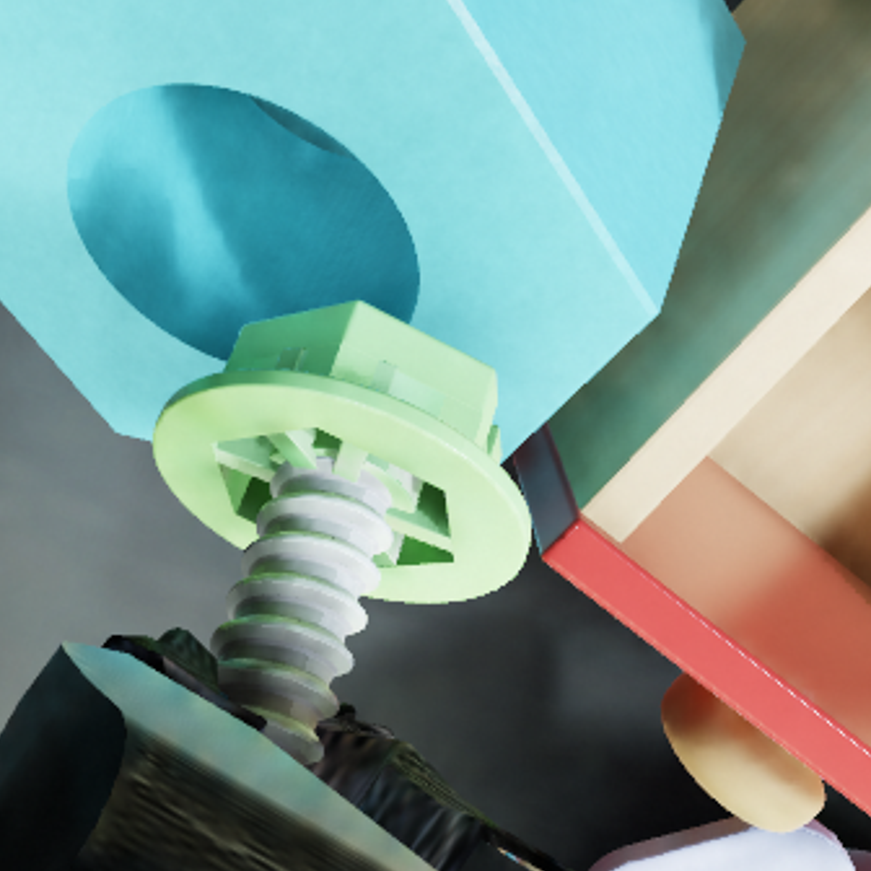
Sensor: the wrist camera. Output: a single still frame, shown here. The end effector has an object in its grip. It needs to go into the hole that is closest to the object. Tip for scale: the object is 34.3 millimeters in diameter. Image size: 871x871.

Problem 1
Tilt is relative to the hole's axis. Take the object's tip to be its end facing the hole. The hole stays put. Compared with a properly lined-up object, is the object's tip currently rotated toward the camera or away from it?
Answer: The tip is rotated 7° toward the camera.

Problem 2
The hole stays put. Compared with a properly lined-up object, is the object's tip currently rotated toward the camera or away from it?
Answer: The tip is rotated 7° toward the camera.

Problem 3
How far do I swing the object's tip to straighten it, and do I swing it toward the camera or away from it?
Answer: 7°, away from the camera

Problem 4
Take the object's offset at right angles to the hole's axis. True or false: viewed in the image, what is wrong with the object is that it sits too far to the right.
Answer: True

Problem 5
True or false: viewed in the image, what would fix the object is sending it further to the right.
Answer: False

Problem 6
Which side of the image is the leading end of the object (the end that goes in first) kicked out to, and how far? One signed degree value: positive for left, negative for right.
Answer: 5°

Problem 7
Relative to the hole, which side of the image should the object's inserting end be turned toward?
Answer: Right
